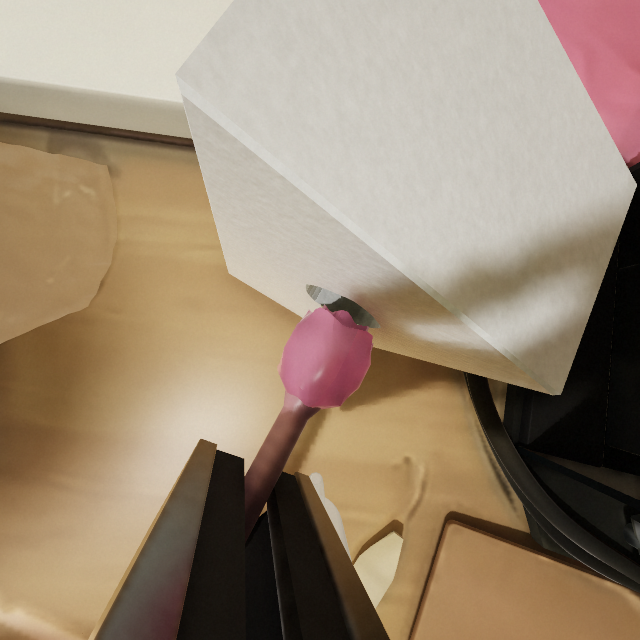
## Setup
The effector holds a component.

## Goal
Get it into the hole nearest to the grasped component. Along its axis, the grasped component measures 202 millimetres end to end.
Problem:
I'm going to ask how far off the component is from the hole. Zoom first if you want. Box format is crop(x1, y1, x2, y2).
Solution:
crop(160, 180, 480, 500)
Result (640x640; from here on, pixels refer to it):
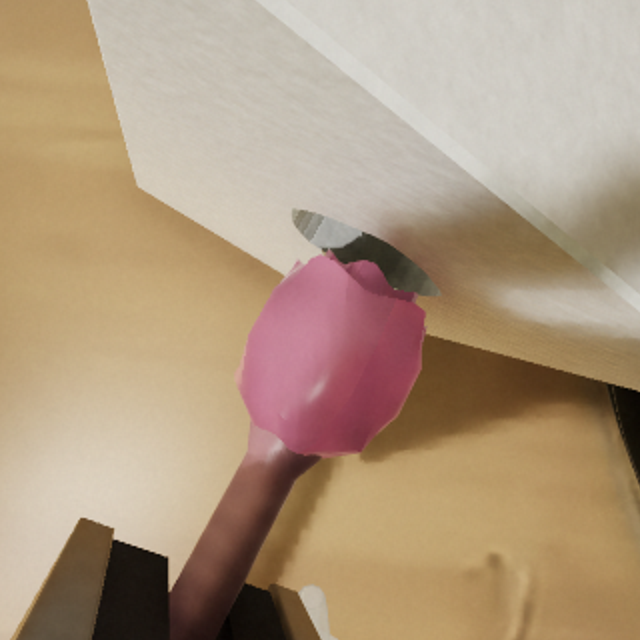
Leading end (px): [372, 274]
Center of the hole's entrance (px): [361, 256]
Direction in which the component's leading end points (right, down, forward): [0.47, -0.87, 0.13]
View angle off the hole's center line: 77°
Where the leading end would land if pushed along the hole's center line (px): [377, 265]
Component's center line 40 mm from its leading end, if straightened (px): [209, 577]
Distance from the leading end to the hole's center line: 2.3 mm
